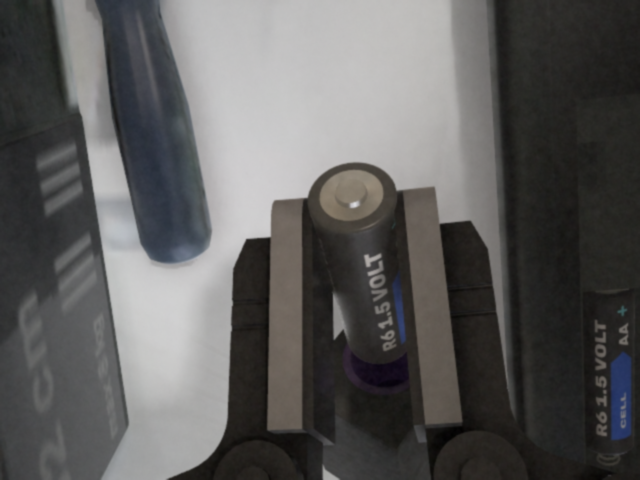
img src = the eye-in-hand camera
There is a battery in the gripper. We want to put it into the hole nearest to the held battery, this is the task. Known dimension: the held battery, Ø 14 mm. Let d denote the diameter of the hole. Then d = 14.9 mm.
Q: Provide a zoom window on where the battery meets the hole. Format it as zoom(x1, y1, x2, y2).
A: zoom(200, 110, 530, 440)
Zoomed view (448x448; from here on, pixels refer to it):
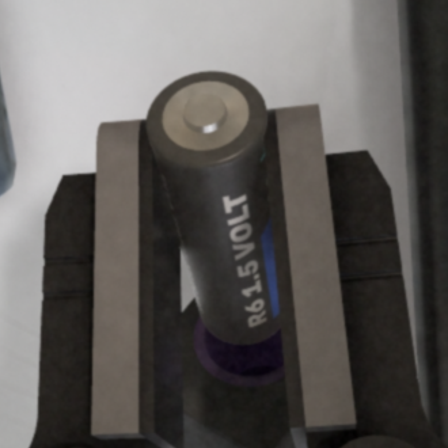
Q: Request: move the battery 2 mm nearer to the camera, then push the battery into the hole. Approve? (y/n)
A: No. Swing the battery's tail end 8° further from the camera, pivoting on its leading end. Then make that move, and guide it straight in.
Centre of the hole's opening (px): [251, 334]
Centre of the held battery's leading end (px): [244, 305]
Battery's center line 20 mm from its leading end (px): [231, 240]
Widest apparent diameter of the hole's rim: 95 px
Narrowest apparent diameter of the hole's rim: 80 px
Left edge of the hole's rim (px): [204, 342]
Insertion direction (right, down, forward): [0.17, 0.67, 0.73]
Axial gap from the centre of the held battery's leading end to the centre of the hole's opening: 5 mm
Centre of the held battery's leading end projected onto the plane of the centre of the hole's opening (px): [247, 322]
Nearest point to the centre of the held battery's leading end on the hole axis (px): [248, 317]
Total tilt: 8°
